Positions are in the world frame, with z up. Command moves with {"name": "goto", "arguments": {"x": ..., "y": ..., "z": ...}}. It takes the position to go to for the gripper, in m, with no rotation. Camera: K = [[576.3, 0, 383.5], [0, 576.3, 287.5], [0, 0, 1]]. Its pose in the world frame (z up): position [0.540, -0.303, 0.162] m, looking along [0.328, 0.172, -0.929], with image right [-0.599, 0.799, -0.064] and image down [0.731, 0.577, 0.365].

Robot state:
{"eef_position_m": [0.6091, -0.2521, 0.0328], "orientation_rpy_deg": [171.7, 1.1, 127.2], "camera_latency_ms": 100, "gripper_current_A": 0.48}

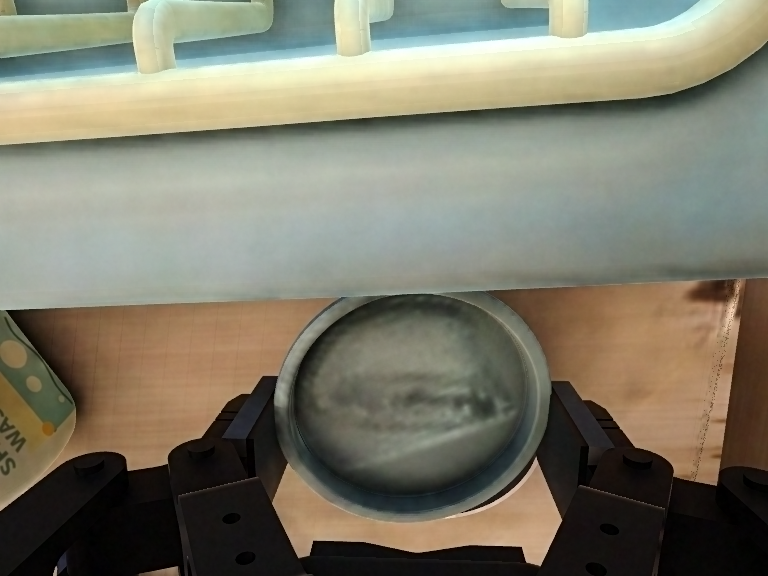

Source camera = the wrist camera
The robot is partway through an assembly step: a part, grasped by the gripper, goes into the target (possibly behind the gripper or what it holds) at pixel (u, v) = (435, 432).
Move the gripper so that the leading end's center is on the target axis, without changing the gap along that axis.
{"name": "goto", "arguments": {"x": 0.6219, "y": -0.2338, "z": 0.0328}}
